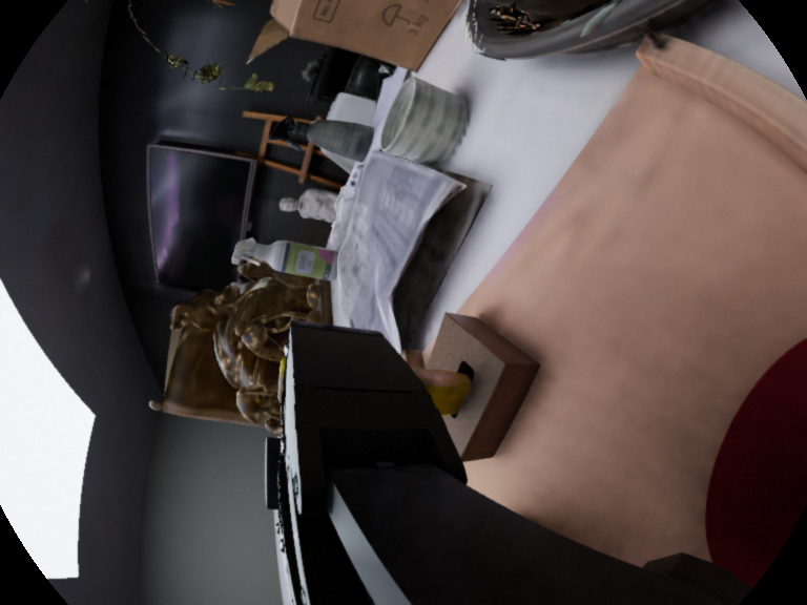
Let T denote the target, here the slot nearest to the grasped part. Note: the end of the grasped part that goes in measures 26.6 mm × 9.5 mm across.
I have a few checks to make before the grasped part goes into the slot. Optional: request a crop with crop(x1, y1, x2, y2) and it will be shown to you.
crop(410, 330, 520, 440)
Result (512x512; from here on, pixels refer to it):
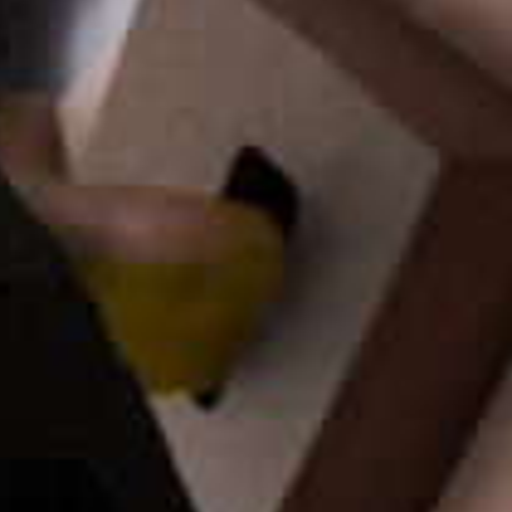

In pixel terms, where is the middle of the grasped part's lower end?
(245, 299)

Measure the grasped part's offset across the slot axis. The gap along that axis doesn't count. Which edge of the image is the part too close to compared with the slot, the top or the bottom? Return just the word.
bottom

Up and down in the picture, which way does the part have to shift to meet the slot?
Up

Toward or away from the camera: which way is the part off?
Toward the camera

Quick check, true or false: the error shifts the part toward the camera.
True

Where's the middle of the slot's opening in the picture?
(227, 279)

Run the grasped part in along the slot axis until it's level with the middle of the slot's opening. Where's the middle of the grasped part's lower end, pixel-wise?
(250, 299)

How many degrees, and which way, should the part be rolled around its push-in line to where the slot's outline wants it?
7.1° counterclockwise.

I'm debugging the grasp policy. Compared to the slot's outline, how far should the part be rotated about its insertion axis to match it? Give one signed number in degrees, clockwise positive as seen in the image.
-7.1°

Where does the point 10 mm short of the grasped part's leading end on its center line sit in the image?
(168, 300)

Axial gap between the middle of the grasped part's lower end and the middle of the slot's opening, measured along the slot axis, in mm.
0.8 mm

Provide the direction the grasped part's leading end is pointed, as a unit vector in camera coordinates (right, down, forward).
[0.93, 0.13, 0.35]

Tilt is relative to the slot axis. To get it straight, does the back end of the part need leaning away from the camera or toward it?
Toward the camera

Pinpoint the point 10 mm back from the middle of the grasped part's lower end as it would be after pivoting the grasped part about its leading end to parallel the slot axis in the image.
(171, 299)

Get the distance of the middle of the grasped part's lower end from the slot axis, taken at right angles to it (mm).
5.2
